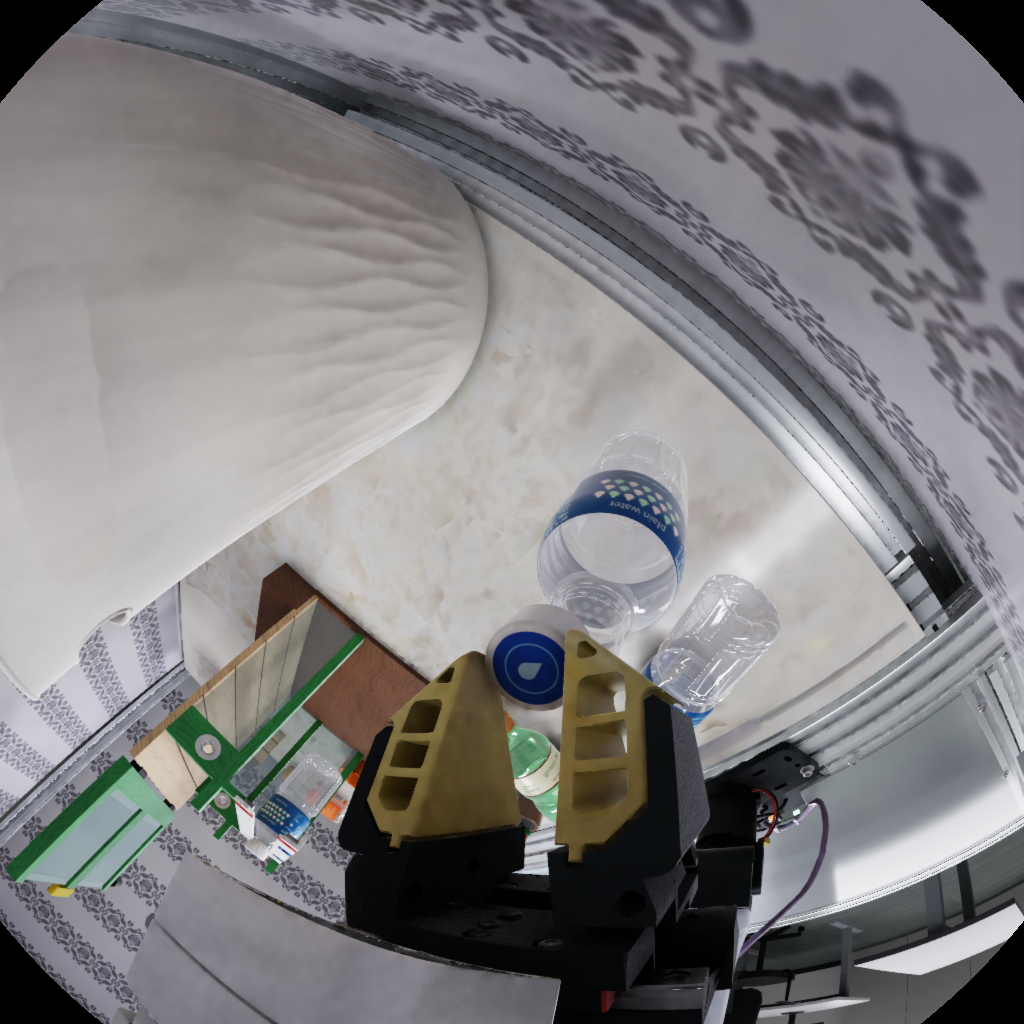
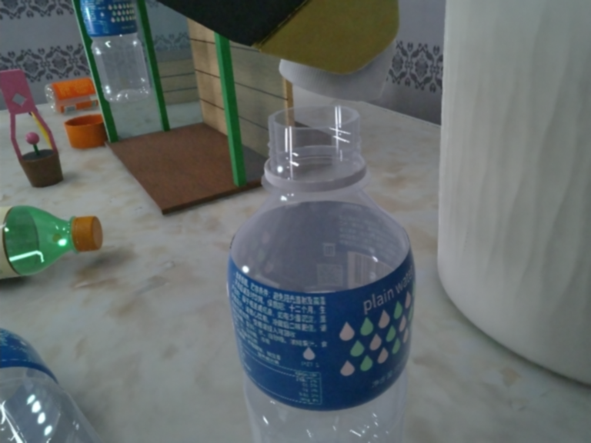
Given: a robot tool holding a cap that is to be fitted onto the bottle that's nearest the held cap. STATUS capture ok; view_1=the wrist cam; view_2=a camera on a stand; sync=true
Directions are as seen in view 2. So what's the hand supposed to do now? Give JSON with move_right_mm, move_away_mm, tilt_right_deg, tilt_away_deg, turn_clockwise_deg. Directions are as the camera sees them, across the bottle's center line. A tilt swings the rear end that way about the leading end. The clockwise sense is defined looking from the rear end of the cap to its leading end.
{"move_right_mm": -5.4, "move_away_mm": -8.3, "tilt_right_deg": -16, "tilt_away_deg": 6, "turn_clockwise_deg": 0}
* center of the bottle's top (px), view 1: [581, 643]
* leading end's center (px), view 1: [546, 648]
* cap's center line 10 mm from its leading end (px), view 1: [536, 661]
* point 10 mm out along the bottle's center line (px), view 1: [574, 663]
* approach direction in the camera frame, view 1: [0.36, -0.40, 0.84]
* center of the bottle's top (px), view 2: [313, 115]
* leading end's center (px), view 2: [330, 80]
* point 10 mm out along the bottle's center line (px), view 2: [311, 79]
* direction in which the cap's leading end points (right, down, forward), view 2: [-0.20, 0.80, 0.56]
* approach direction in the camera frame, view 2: [0.06, 0.88, 0.47]
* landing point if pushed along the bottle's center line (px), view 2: [331, 107]
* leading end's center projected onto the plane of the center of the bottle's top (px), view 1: [553, 633]
